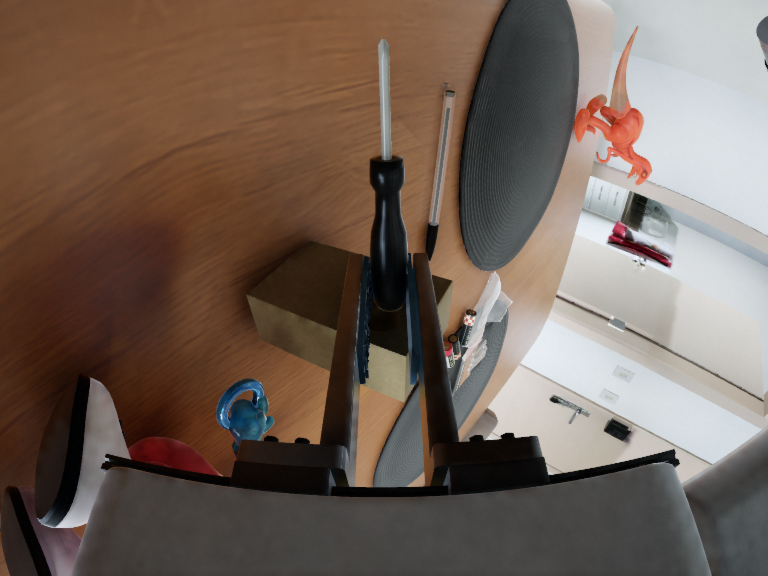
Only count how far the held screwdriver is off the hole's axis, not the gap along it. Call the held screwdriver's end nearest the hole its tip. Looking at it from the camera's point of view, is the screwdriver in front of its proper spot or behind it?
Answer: behind

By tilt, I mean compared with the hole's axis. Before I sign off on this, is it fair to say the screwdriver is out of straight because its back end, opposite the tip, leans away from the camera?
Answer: Yes

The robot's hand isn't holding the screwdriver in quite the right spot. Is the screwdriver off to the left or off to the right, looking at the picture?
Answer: It's off to the right.

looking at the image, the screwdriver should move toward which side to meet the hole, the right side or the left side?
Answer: the left side
